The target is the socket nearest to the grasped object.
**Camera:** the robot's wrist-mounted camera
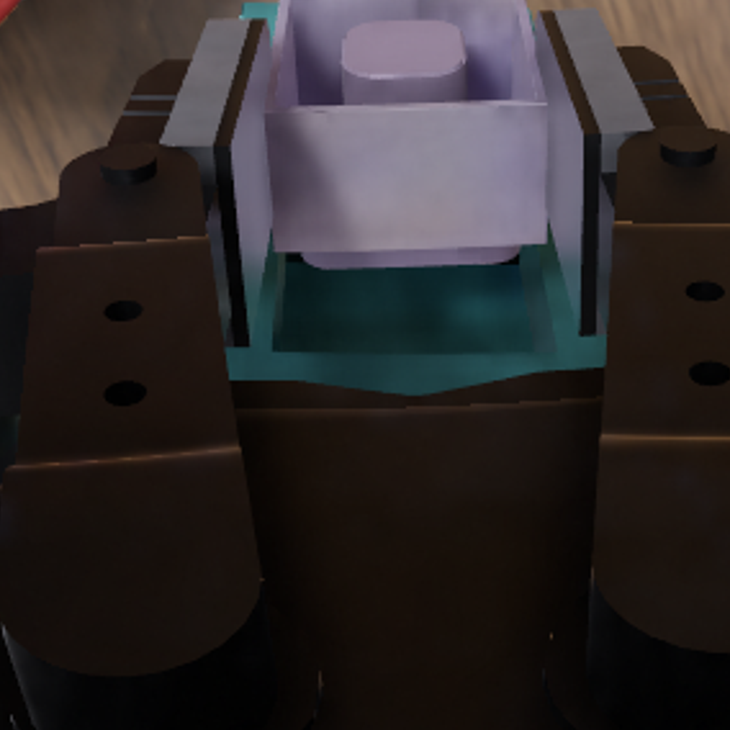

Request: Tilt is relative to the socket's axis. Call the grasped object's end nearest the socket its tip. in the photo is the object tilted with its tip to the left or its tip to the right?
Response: right
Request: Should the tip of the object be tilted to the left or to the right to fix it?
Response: The tip should be tilted to the left.
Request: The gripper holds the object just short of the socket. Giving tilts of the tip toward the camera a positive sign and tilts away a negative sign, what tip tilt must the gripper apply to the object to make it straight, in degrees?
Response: -2°
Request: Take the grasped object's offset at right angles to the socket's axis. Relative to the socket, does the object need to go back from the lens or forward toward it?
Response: Back from the lens, 2.7 mm.
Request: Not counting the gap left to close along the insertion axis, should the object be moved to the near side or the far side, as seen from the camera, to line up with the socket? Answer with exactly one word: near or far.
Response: far
